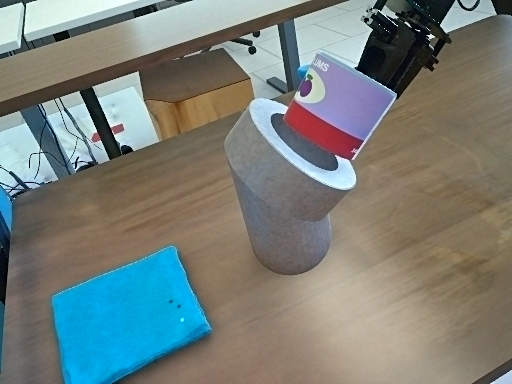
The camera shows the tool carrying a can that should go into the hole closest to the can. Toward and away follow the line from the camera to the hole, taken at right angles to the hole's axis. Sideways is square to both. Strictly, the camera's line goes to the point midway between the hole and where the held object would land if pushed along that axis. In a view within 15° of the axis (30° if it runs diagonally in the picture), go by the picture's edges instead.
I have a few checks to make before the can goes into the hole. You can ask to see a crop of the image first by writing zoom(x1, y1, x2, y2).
zoom(240, 60, 410, 230)
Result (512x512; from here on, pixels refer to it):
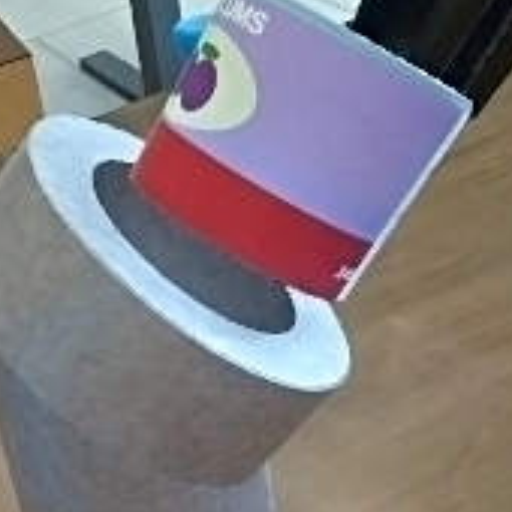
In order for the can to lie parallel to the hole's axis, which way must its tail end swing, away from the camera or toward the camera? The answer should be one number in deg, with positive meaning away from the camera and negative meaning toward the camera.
-9
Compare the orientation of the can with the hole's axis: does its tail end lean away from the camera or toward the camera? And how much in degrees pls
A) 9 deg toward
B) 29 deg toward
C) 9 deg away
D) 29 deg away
C
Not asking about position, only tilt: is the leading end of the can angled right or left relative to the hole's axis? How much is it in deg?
Right, 9 deg
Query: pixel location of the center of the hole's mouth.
[196, 244]
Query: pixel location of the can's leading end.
[235, 236]
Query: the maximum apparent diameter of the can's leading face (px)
248 px
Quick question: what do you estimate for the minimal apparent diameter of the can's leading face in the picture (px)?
38 px
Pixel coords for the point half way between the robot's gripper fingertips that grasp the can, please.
[398, 102]
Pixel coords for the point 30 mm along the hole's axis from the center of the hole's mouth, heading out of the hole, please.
[269, 154]
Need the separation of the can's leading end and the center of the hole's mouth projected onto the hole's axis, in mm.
8.3 mm
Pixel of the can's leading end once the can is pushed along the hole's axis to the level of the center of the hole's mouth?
[215, 260]
